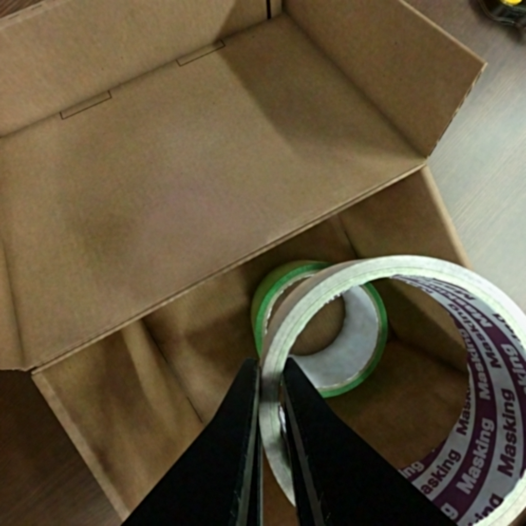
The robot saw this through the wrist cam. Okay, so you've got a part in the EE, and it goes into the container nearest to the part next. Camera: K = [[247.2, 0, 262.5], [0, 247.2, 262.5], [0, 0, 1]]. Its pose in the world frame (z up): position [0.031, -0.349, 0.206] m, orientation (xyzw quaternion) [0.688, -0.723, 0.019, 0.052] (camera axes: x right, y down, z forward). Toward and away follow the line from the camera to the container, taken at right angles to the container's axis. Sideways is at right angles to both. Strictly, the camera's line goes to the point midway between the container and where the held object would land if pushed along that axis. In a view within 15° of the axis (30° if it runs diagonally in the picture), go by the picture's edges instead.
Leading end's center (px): (371, 371)
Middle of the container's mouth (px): (308, 390)
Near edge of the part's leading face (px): (302, 282)
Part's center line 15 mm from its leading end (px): (390, 389)
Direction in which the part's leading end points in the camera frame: [0.00, 0.04, 1.00]
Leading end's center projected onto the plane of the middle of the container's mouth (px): (356, 357)
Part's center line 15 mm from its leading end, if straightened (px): (395, 392)
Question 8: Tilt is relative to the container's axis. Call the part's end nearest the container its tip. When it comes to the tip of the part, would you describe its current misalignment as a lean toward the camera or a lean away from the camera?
Away
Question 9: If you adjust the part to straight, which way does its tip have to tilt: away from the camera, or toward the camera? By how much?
Toward the camera, 7 degrees
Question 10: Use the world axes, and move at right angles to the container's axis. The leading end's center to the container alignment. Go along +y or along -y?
+y
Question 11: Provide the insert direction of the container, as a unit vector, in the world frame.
[0.00, 0.00, -1.00]
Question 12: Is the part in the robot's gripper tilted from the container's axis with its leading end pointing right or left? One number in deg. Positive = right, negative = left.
2
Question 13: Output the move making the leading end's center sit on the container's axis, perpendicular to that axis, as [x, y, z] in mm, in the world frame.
[-13.0, 22.9, 0.0]
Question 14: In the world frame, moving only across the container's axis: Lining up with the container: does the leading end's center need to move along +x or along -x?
-x
